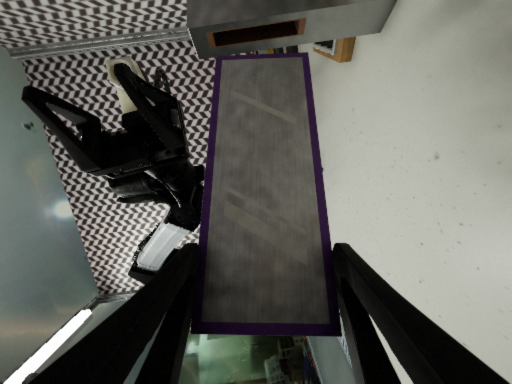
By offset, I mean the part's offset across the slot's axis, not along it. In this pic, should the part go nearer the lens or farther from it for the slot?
Farther
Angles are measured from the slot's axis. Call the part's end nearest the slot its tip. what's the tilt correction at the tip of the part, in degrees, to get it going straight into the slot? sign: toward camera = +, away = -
+2°
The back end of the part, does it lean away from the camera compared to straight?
No
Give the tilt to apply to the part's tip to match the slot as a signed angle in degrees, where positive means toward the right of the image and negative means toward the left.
-7°
